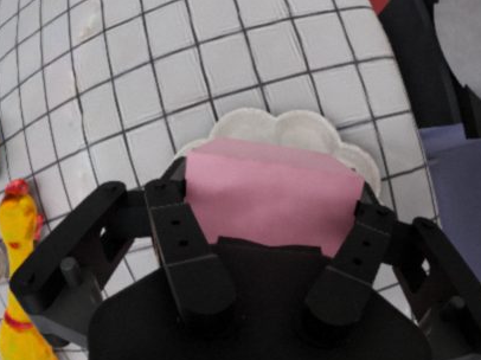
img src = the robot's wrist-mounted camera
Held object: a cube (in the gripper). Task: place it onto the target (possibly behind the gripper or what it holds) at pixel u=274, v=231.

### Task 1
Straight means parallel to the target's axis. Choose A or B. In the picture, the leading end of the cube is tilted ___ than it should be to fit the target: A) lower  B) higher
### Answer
B
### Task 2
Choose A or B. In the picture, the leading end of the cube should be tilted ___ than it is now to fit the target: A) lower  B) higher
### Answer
A
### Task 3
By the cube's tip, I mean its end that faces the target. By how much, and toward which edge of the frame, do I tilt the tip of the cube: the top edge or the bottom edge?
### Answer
7° toward the bottom edge
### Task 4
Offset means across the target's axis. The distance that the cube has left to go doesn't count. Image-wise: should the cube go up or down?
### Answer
Down
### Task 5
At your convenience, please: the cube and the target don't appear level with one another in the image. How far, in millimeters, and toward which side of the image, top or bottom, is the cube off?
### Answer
Toward the top, 27.3 mm
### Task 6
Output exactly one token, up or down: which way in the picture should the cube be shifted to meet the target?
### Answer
down
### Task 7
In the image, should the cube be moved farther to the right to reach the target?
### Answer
Yes
